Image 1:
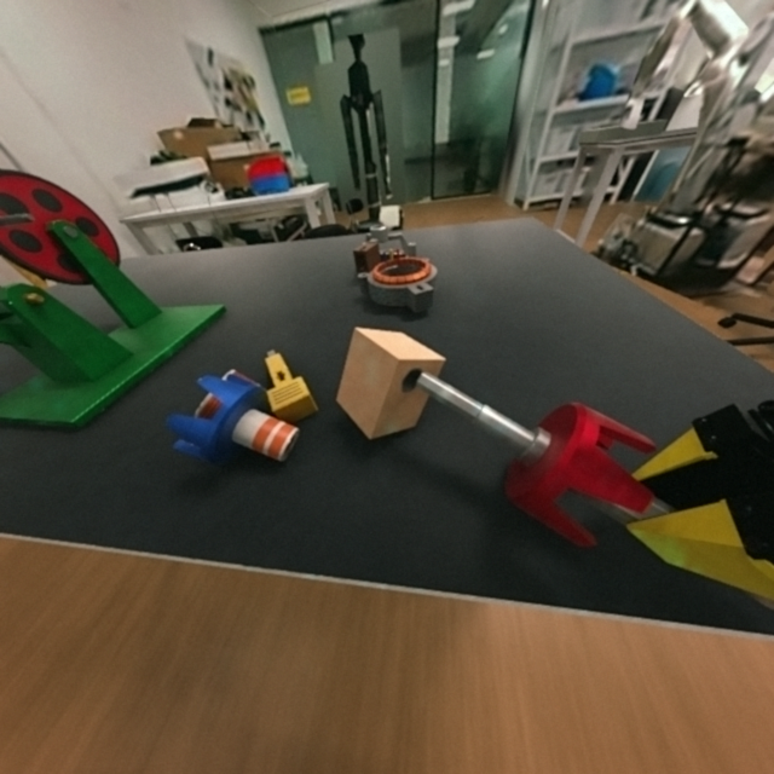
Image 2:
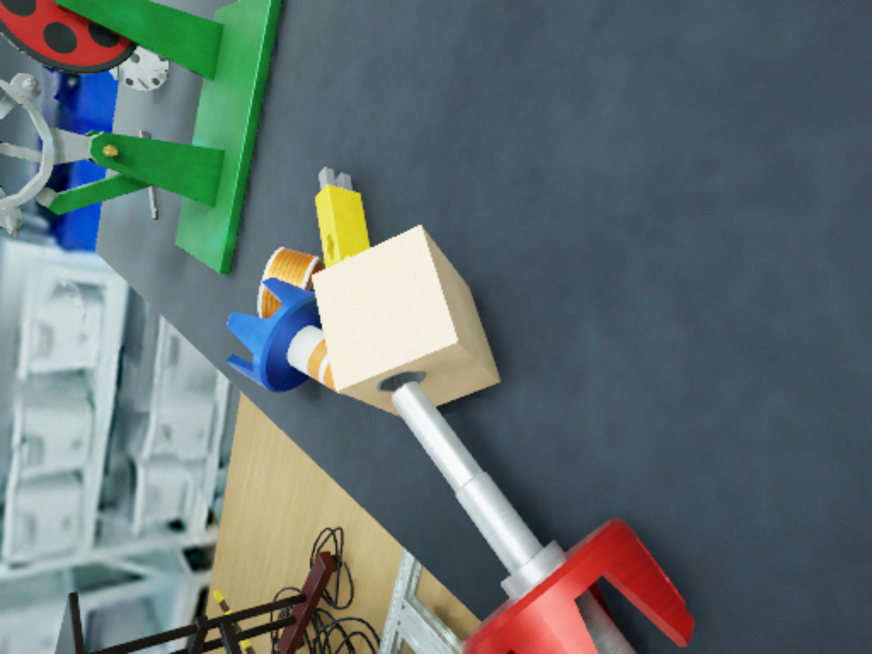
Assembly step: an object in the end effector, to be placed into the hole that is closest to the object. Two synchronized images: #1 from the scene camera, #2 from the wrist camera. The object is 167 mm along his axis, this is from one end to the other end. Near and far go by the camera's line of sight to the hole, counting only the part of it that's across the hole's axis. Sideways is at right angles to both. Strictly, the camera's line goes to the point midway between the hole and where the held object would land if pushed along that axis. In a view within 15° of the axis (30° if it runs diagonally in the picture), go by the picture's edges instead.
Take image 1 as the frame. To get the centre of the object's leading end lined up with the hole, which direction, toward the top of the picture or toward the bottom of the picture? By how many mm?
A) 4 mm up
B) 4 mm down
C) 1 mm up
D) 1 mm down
B
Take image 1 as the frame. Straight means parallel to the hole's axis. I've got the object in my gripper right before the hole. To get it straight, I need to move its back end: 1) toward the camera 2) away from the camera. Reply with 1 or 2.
1
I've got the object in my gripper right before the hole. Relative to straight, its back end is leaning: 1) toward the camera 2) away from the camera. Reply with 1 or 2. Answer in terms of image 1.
2
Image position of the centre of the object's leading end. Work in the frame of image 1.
[419, 378]
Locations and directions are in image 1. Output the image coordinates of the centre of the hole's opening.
[411, 380]
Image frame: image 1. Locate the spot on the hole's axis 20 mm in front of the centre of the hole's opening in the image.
[435, 398]
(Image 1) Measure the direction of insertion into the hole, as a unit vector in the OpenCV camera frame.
[-0.61, -0.52, 0.60]
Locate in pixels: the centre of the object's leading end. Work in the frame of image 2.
[402, 390]
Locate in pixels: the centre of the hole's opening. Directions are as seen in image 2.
[401, 381]
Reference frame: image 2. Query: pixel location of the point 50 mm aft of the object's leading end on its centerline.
[495, 517]
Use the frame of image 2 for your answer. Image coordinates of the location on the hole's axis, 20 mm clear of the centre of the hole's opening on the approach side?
[416, 437]
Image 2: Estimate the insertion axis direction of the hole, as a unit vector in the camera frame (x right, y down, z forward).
[-0.27, -0.87, 0.41]
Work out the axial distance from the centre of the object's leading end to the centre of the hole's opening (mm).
4 mm
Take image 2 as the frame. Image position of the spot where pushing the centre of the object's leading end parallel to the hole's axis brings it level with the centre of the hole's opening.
[399, 378]
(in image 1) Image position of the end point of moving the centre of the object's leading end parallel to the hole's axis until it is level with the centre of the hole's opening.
[414, 375]
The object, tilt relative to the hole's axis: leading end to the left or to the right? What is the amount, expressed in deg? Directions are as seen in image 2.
Left, 20°
